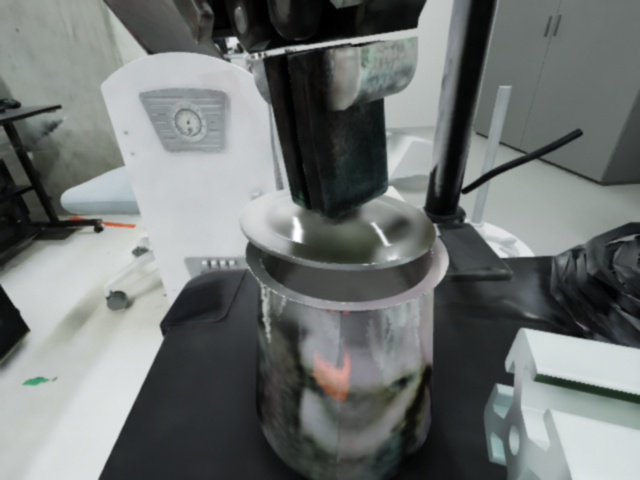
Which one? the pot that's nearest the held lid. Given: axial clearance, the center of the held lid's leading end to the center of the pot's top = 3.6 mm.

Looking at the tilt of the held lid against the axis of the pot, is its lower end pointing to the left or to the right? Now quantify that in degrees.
4° left

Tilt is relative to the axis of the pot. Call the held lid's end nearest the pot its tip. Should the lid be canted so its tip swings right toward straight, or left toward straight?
Right

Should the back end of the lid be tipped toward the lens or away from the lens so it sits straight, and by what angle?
Toward the lens, 4°

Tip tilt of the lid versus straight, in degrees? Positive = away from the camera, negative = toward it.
-4°

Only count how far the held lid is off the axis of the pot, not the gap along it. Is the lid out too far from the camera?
Yes

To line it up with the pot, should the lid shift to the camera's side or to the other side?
the camera's side

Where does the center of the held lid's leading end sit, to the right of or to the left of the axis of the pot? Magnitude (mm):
2 mm left

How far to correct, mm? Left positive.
-2 mm

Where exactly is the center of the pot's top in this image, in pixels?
(345, 242)

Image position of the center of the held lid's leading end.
(336, 220)

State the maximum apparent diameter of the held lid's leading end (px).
196

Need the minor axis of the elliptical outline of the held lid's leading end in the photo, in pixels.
79

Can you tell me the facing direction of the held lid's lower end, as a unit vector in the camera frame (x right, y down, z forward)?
[-0.05, 0.89, 0.45]

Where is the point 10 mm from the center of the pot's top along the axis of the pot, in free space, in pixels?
(345, 209)

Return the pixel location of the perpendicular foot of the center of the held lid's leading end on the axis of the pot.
(345, 231)

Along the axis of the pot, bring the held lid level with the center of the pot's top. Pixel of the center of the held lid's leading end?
(336, 231)
